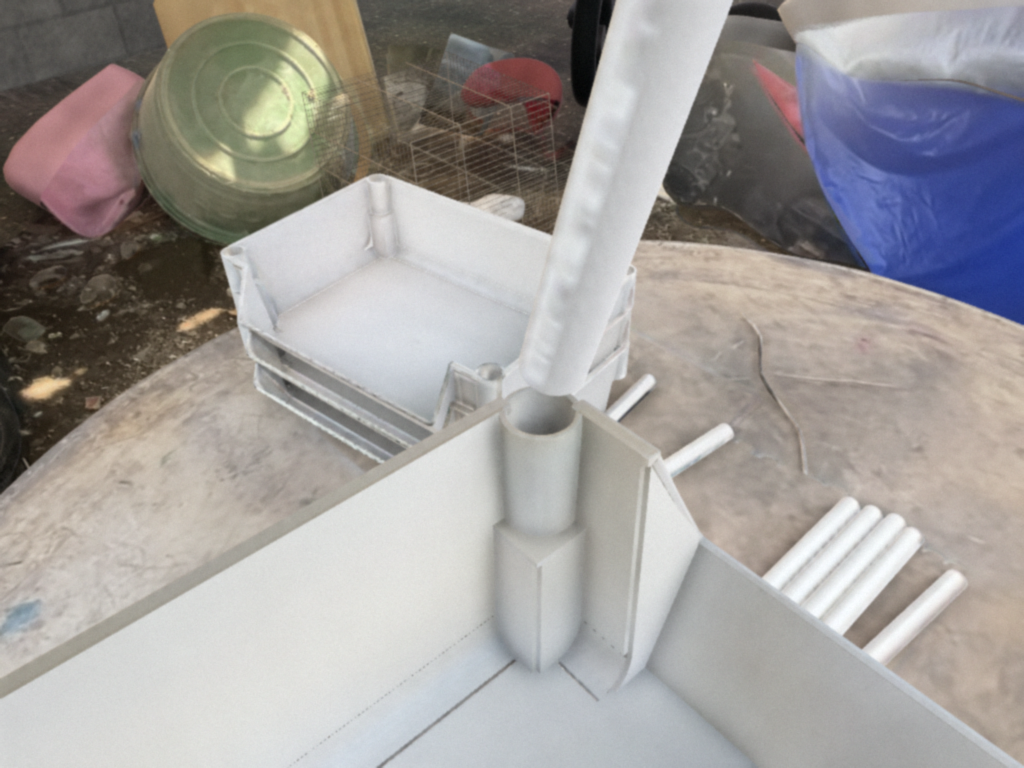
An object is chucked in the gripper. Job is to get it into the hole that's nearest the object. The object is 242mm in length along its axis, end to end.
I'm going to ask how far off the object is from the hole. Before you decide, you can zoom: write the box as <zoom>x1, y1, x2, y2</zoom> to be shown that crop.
<zoom>330, 170, 770, 610</zoom>
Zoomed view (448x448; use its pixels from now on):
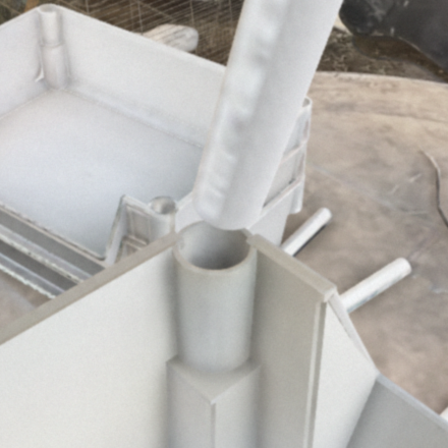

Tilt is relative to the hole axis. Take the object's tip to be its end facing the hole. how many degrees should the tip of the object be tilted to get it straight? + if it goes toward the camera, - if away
+15°

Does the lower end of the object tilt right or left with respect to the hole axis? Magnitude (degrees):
11° left

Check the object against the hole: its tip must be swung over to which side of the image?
Right

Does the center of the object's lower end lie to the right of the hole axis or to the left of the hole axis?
Right
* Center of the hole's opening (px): [214, 245]
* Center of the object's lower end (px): [226, 201]
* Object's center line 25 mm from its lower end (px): [253, 117]
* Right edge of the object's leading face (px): [260, 206]
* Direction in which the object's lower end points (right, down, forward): [-0.16, 0.58, 0.80]
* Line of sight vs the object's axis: 39°
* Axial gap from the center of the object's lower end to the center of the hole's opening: 13 mm
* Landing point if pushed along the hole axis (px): [225, 251]
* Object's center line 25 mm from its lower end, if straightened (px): [228, 93]
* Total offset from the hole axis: 3 mm
